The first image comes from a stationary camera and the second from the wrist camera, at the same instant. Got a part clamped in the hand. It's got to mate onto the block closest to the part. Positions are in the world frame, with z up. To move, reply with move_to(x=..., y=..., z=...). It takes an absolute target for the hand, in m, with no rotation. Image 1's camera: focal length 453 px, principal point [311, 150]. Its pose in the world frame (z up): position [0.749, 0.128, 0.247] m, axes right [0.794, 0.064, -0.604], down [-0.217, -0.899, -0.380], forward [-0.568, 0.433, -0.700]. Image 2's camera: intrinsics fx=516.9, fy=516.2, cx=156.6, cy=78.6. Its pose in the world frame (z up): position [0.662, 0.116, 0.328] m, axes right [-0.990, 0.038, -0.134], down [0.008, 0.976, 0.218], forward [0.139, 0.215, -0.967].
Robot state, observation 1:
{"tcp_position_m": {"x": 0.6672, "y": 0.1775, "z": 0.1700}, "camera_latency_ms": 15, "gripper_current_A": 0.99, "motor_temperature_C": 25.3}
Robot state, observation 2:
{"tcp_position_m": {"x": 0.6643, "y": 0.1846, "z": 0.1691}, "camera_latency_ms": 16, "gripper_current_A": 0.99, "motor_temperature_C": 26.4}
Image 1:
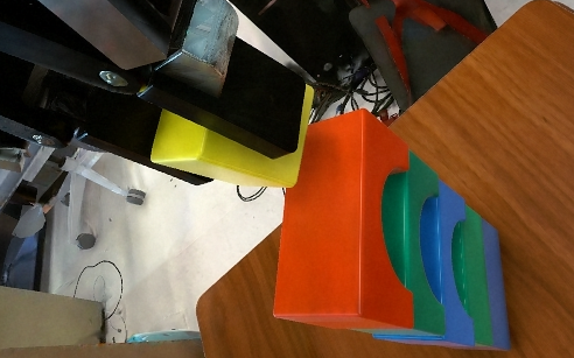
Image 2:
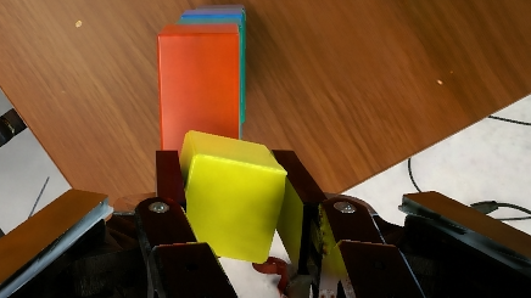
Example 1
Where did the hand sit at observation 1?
{"x": 0.6672, "y": 0.1775, "z": 0.1700}
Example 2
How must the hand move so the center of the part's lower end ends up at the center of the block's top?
move_to(x=0.6710, y=0.1669, z=0.1548)
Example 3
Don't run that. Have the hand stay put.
move_to(x=0.6643, y=0.1846, z=0.1691)
